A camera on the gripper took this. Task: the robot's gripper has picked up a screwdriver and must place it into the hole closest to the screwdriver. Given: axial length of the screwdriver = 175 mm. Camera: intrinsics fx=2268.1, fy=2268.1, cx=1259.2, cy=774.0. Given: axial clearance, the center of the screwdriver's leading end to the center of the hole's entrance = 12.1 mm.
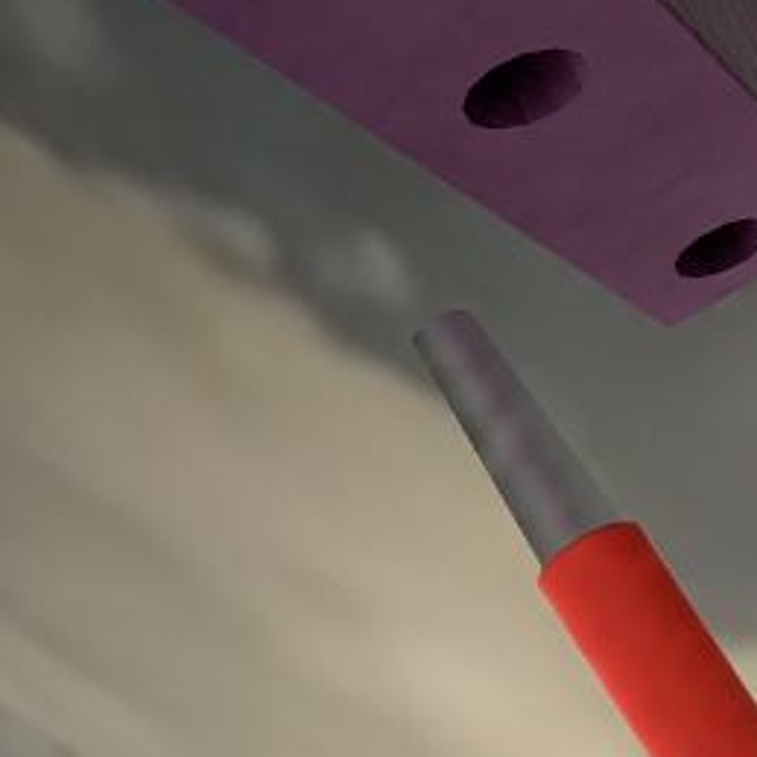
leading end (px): (442, 327)
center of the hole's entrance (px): (526, 89)
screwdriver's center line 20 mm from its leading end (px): (650, 648)
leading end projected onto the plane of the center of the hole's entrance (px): (340, 126)
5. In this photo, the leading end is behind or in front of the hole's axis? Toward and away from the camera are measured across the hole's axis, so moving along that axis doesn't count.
in front
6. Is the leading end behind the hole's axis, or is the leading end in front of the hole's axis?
in front
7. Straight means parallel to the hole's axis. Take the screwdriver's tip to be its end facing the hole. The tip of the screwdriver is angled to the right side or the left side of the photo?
It is angled to the left side.
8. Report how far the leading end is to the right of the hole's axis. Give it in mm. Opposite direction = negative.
-10
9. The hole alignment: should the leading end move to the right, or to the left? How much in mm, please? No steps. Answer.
right, 10 mm
